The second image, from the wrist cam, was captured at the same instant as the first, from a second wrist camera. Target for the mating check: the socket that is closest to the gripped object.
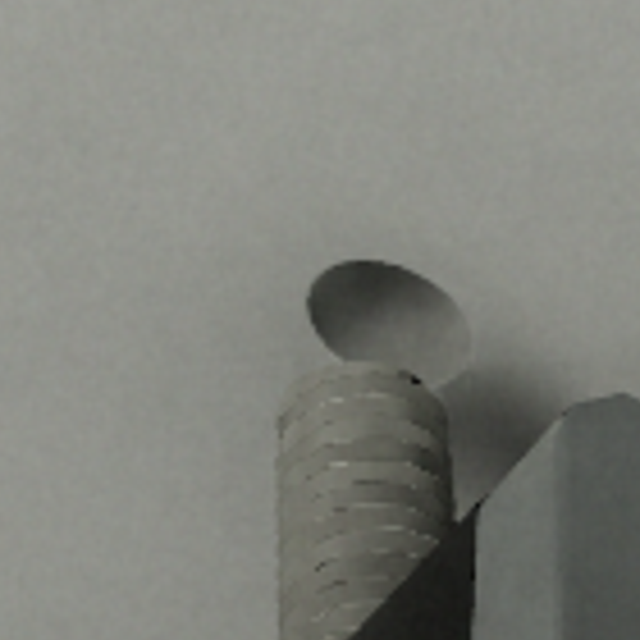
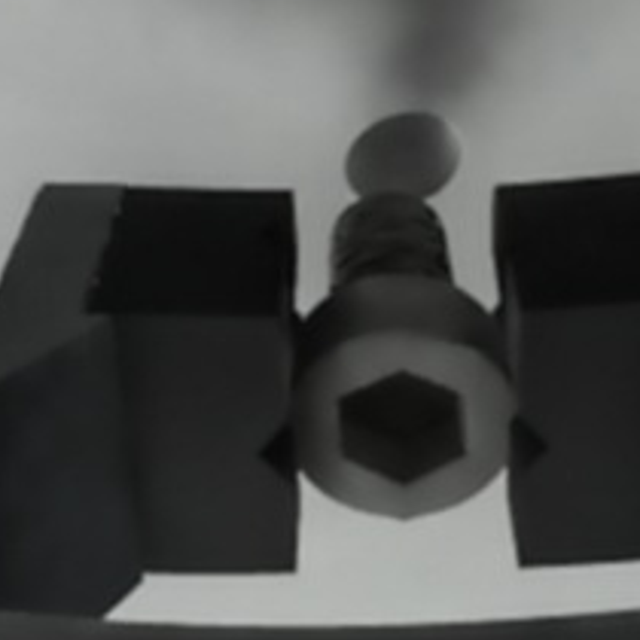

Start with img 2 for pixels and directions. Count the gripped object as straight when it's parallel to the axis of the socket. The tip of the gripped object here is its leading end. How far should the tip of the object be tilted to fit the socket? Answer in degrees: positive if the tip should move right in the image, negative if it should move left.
-5.8°

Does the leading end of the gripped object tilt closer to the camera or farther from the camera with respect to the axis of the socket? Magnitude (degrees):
20.8 degrees farther

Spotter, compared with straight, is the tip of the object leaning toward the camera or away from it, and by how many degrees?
Away from the camera, 20.8°
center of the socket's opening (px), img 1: (388, 327)
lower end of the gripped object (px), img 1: (361, 417)
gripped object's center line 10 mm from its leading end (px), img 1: (369, 584)
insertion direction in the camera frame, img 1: [0.31, -0.63, 0.71]
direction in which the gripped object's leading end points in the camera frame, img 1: [-0.06, -0.66, 0.75]
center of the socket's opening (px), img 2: (405, 160)
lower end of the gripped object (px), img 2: (387, 241)
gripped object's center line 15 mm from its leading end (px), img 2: (394, 328)
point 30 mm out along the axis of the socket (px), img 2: (528, 432)
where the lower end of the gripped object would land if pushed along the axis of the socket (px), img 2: (359, 169)
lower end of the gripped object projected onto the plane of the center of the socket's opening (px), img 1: (419, 293)

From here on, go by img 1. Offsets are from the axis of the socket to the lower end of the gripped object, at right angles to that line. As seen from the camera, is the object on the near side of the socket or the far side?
near

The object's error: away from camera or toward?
Toward the camera.
